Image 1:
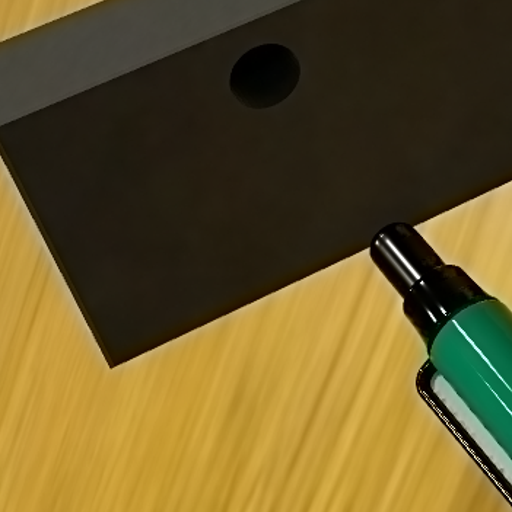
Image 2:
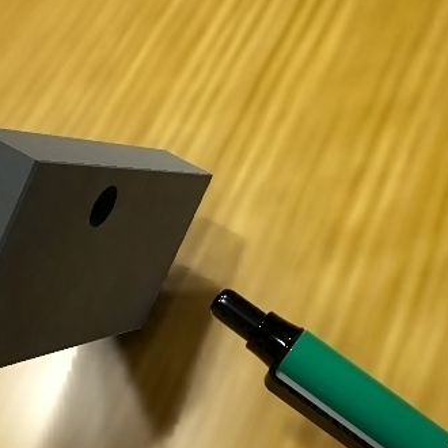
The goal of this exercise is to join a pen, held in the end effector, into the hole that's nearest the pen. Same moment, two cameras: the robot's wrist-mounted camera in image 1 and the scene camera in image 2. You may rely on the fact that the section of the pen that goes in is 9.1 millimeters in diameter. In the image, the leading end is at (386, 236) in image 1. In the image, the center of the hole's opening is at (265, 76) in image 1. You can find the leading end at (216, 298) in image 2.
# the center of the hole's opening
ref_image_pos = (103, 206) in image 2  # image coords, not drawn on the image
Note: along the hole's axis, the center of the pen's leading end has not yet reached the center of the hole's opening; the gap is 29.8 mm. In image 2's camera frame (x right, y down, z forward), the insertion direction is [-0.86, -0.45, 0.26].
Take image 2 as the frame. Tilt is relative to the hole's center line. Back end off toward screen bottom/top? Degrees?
Toward screen bottom, 7°
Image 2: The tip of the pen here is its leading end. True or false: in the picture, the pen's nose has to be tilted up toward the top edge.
False
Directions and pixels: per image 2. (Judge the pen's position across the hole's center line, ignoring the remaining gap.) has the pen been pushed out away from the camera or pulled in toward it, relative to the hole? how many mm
pushed out away from the camera, 3 mm
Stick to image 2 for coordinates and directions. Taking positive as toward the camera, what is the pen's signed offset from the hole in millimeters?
-3 mm
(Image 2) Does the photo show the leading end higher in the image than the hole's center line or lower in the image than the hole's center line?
Lower
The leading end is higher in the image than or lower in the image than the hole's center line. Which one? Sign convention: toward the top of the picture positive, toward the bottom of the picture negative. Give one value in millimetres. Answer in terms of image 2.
-5
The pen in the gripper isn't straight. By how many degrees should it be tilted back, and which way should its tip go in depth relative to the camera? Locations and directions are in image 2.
7°, tip away from the camera
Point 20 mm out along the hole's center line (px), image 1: (330, 162)
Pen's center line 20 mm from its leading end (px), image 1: (477, 343)
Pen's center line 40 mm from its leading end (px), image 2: (379, 417)
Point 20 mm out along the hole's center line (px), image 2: (184, 250)
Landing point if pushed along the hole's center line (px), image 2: (95, 231)
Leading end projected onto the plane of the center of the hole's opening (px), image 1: (287, 106)
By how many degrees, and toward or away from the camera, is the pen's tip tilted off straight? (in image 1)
10 degrees, toward the camera.
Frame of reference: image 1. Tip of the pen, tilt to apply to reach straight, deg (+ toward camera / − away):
-10°
